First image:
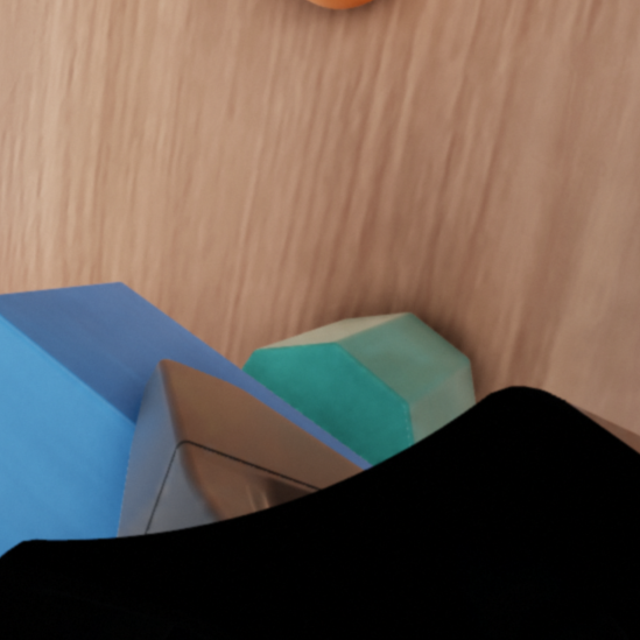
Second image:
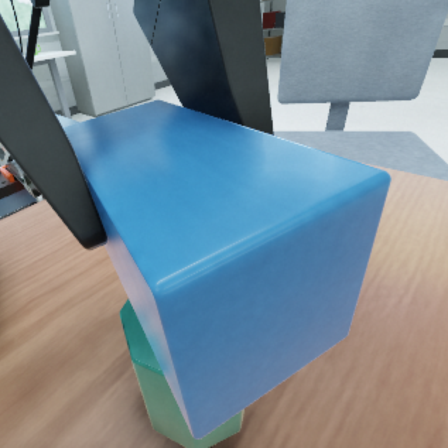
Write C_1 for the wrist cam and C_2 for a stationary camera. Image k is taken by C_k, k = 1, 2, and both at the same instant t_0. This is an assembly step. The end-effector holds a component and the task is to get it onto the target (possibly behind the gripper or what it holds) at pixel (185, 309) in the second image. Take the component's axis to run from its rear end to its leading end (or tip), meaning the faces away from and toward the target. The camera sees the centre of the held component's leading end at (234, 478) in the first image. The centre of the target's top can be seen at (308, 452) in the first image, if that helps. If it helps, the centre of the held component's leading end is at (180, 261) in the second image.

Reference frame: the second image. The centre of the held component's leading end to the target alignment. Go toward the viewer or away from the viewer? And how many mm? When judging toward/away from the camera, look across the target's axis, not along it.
away, 2.7 mm

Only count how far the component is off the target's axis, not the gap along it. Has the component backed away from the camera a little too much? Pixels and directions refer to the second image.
No

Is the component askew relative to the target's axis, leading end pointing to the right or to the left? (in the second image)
right

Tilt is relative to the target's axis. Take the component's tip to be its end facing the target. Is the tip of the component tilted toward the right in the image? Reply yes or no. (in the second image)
yes

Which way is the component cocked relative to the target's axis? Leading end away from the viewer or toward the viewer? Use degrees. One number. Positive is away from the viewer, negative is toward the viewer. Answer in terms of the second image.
-1

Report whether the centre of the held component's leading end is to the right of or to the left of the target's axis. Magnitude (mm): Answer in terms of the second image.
right, 0.2 mm
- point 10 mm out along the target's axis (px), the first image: (281, 471)
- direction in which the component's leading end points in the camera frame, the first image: [0.44, -0.09, 0.89]
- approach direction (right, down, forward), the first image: [0.49, -0.11, 0.86]
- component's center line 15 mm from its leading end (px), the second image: (170, 207)
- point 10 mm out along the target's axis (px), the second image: (182, 284)
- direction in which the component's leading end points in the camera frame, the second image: [0.18, 0.84, 0.51]
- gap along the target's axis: 21.1 mm
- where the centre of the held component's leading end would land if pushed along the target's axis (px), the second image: (187, 318)
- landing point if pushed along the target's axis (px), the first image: (298, 439)
